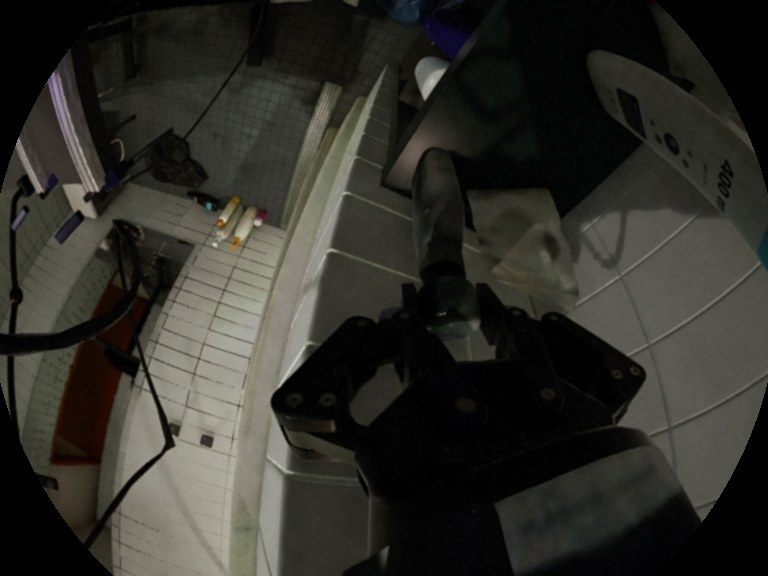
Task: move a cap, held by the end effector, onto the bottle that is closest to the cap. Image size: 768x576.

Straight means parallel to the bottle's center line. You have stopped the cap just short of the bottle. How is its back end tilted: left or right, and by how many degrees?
Right, 3°

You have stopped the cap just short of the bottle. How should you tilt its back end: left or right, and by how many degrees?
Left, 3°

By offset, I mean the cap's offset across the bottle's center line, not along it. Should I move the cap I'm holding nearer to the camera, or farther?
I should move it farther.
